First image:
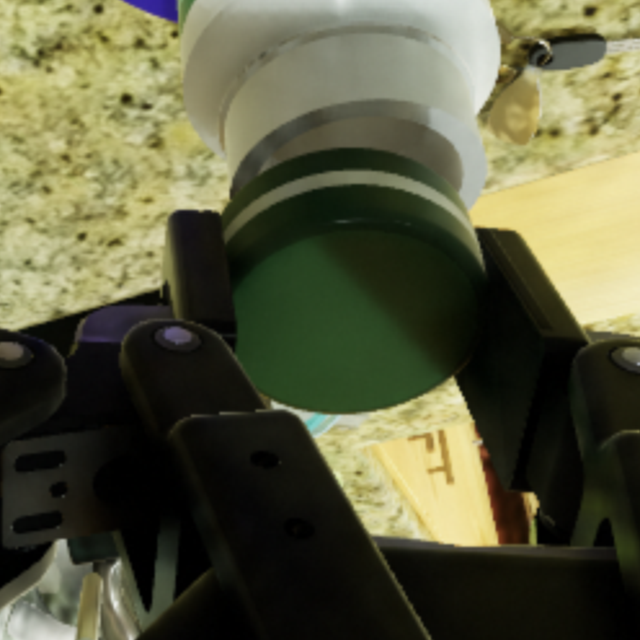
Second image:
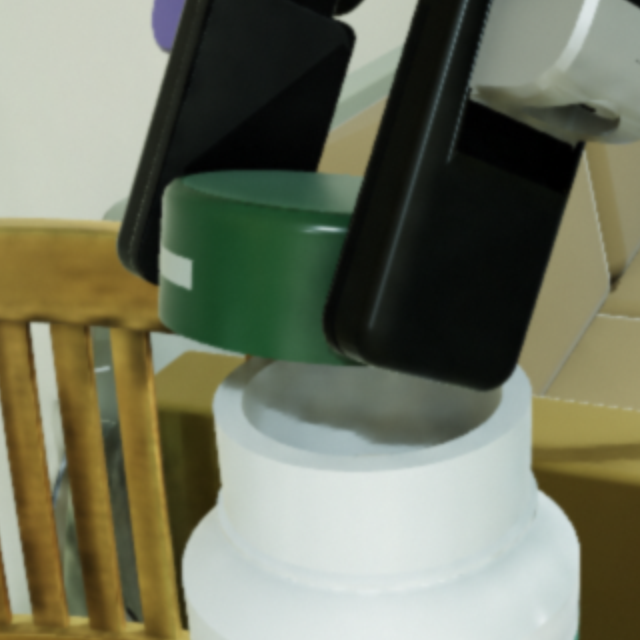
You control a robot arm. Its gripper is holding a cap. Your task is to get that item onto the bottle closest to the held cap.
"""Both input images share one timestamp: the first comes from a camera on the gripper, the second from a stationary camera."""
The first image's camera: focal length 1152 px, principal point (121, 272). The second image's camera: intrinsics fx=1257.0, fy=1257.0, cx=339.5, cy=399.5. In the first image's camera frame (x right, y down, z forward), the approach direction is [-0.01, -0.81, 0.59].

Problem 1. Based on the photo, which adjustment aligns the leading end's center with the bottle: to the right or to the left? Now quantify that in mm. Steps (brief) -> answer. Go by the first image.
Leading end at (339, 254), bottle at (356, 189)
Gap along the axis ≈ 9.3 mm
Pushed straight on, it lands at (332, 205)
Its miss has a component of 26.7 px to the left
Scale that way ≈ 6.79 px/mm
Offset = 26.7 / 6.79 = 3.9 mm
Final answer: 3.9 mm right
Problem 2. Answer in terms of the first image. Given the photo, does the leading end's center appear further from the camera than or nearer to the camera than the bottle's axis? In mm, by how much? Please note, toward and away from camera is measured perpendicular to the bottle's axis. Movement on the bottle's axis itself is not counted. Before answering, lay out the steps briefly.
The first image: leading end at (339, 254), bottle at (356, 189)
The second image: leading end at (325, 322), bottle at (371, 391)
Let g be the gap along the axis, d the offset away from the first image's camera, and s the offset to the right in the first image
s ≈ -3.9 mm
In the first image it looks 9.0 mm out along the axis: 0.78 g + 0.63 d + 0.01 s = 9.0
In the second image it looks 8.3 mm out along the axis: 0.89 g - 0.36 d - 0.27 s = 8.3
Solving: g = 9.3 mm, d = 2.8 mm
Final answer: 2.8 mm further
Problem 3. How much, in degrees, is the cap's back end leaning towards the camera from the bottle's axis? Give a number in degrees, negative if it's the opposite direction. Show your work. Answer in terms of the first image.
If it were straight, the cap would be seen about 54° from end-on
It's seen about 41° from end-on
Its back end leans 54 - 41 = 13° nearer to the camera, so its leading end points further from the camera
Final answer: 13
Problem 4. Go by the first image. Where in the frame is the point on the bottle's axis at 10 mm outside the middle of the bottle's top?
(365, 243)
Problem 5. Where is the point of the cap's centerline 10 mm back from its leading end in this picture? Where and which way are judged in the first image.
(346, 301)
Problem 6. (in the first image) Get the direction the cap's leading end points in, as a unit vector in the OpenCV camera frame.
[0.05, -0.66, 0.75]
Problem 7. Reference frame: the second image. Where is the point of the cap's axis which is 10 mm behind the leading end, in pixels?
(331, 236)
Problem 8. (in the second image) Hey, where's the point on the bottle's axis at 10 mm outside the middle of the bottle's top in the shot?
(367, 314)
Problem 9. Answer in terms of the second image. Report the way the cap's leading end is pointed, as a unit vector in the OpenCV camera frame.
[-0.08, 0.96, 0.28]
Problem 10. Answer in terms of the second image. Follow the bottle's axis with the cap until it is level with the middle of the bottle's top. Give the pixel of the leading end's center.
(330, 393)
